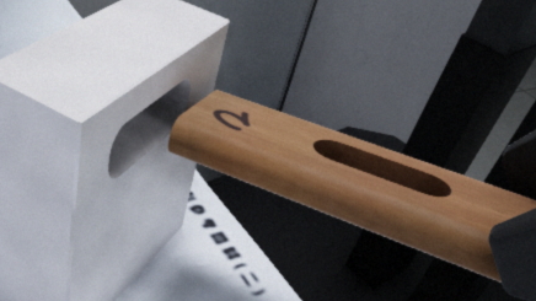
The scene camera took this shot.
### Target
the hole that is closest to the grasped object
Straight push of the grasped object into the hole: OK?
Not yet. Swing the grasped object's tail end 4.7° toward the bottom of the picture, pivoting on its leading end. Twist it 8.2° counterclockwise, as seen from its tail end. Move the grasped object 6 mm toward the bottom of the picture and 12 mm to the near side. Then guide it straight in.
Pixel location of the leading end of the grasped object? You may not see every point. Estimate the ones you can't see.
(195, 119)
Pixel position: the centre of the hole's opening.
(152, 127)
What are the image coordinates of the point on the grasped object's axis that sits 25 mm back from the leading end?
(290, 154)
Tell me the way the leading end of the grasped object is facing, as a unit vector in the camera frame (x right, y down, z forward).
[-0.88, -0.37, 0.31]
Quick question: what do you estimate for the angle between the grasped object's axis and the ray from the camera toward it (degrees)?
71.9
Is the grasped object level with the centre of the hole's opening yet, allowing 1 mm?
No
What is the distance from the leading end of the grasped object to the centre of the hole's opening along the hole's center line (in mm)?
4
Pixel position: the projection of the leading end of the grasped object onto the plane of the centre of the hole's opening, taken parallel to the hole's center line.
(180, 112)
